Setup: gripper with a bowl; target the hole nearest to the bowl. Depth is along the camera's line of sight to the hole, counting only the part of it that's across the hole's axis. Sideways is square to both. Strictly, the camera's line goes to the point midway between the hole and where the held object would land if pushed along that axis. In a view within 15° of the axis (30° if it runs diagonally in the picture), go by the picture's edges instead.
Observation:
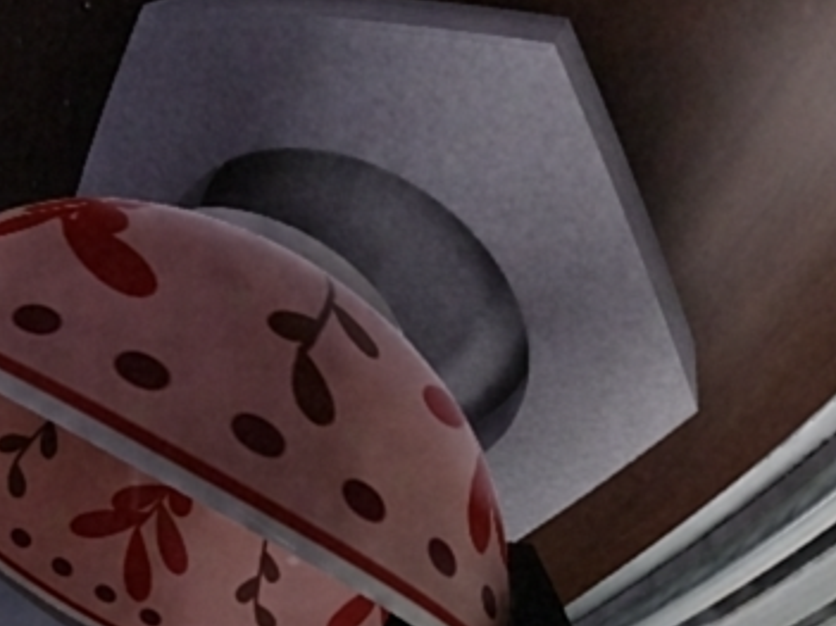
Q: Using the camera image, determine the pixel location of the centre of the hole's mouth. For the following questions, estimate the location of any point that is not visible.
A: (328, 338)
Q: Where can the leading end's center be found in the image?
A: (265, 326)
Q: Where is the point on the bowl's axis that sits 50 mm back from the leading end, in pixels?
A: (142, 558)
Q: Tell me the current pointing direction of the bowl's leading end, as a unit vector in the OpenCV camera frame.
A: [0.22, -0.62, 0.75]
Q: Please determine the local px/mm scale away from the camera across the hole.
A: 3.7
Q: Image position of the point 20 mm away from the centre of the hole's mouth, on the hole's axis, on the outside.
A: (284, 403)
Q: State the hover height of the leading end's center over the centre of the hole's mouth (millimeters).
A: 7.5 mm
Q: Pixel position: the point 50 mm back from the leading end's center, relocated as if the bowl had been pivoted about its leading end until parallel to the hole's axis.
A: (114, 520)
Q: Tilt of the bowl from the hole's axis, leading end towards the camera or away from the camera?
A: Towards
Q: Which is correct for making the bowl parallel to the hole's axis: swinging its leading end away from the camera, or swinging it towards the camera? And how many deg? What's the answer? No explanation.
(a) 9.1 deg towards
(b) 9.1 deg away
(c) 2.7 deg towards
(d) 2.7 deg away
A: b
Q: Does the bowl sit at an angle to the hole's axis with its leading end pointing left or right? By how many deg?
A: Left, 7.2 deg
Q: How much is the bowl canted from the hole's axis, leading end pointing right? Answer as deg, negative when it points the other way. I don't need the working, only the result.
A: -7.2
